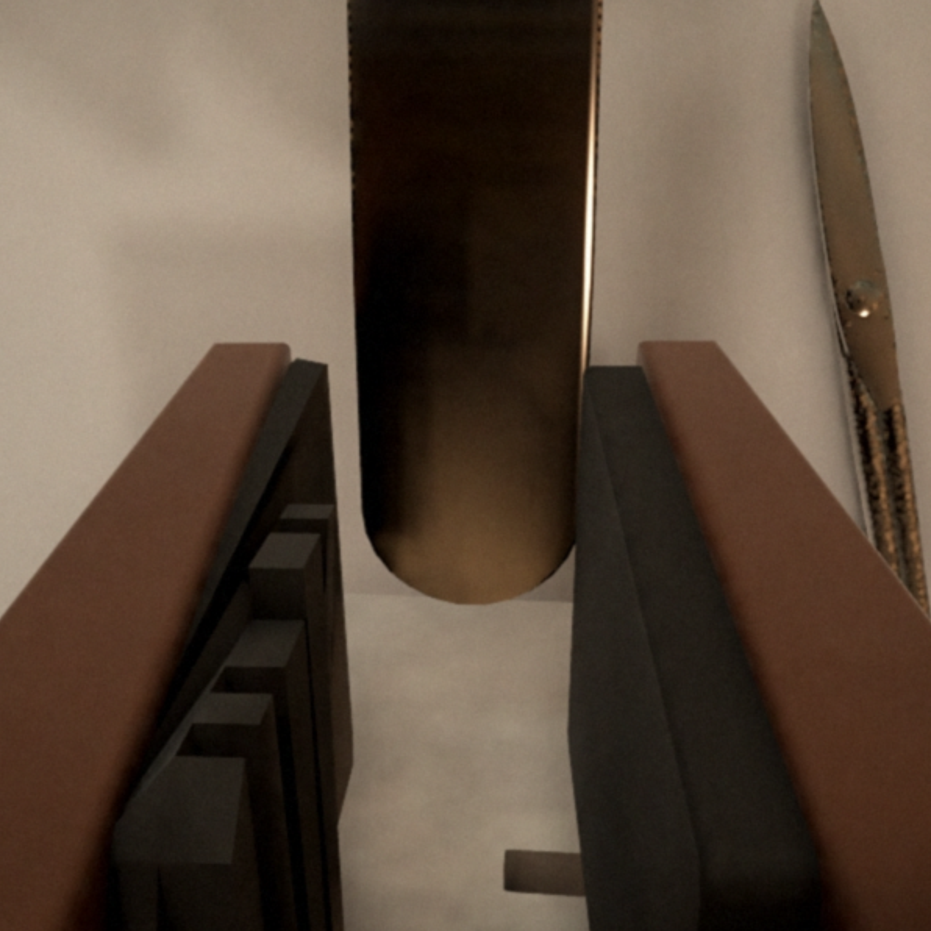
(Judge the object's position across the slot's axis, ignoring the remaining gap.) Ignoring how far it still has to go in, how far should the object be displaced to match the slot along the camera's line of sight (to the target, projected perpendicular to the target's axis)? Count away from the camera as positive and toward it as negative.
-2.7 mm

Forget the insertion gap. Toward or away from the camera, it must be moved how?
Toward the camera

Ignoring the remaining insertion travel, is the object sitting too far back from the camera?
Yes.

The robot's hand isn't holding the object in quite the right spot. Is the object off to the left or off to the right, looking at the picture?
It's off to the left.

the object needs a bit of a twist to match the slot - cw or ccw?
cw

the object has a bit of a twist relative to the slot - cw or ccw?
ccw
